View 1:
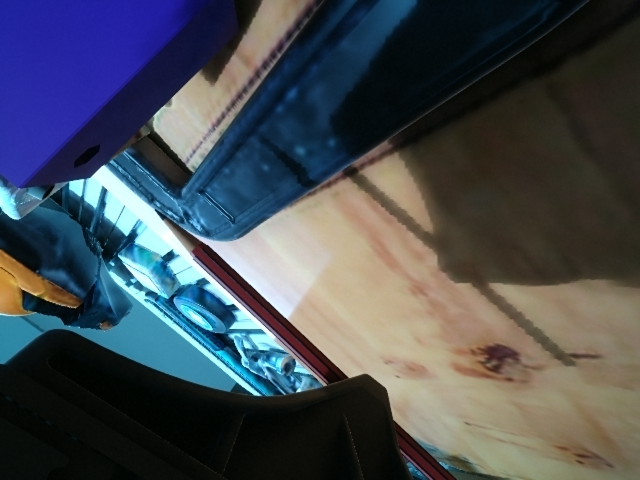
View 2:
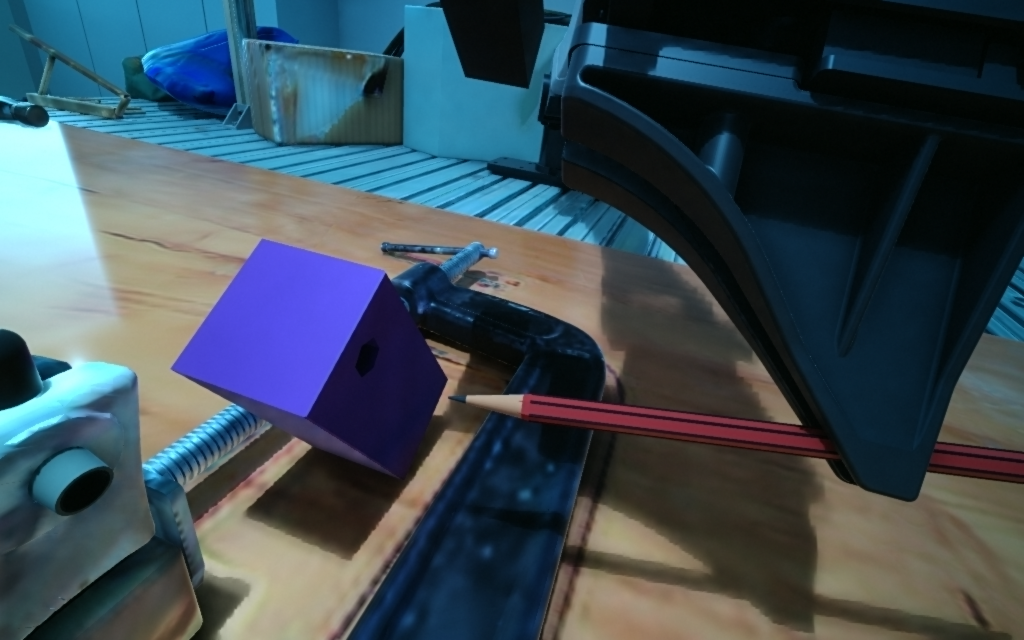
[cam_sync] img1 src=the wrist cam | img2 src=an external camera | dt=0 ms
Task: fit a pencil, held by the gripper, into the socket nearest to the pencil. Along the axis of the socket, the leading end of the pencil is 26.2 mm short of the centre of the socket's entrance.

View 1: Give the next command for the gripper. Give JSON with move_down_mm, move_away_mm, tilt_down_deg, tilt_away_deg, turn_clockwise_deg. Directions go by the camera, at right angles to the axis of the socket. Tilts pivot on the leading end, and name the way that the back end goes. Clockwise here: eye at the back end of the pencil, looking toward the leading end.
{"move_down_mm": 2.0, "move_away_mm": -3.2, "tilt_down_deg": -1, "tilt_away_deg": 12, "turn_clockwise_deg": 0}
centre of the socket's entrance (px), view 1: (87, 156)
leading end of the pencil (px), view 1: (155, 209)
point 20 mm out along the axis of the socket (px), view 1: (135, 200)
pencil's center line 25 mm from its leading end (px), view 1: (206, 257)
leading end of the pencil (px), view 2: (448, 397)
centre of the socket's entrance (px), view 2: (367, 357)
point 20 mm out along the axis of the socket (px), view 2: (431, 377)
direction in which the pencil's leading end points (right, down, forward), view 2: [-0.99, -0.10, 0.12]
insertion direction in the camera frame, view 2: [-0.94, -0.25, 0.24]
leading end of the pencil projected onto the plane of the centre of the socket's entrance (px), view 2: (363, 370)
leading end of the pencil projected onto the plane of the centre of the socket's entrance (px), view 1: (94, 154)
